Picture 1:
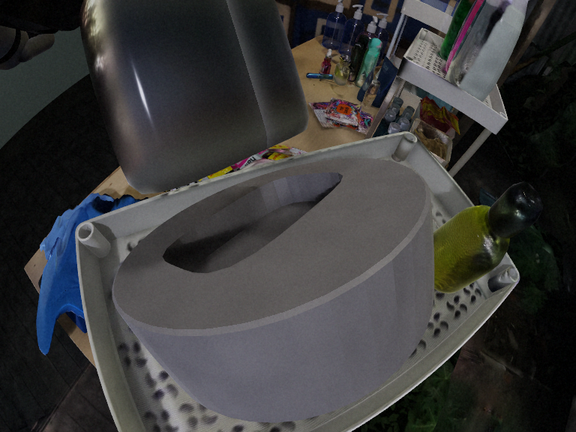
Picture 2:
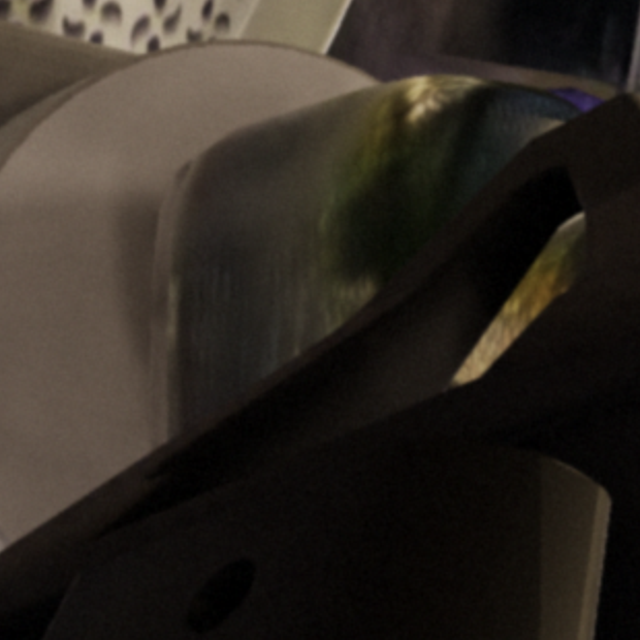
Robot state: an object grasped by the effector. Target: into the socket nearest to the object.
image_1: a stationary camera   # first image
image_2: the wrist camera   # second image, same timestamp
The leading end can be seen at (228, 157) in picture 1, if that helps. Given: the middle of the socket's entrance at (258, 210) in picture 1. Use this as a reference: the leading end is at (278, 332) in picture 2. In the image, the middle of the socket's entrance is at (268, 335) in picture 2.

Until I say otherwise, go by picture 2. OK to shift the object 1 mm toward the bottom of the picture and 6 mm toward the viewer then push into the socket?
Not yet. That move goes the wrong way. Shift the object 1 mm toward the bottom of the picture and 6 mm away from the viewer. Then push it straight in.
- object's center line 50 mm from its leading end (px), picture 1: (183, 16)
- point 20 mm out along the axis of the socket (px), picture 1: (236, 150)
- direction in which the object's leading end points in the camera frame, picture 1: [0.28, 0.89, 0.37]
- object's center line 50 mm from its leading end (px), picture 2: (448, 336)
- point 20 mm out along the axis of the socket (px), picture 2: (319, 337)
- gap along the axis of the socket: 18 mm
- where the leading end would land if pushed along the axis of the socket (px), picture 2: (233, 330)
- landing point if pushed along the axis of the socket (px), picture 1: (247, 208)
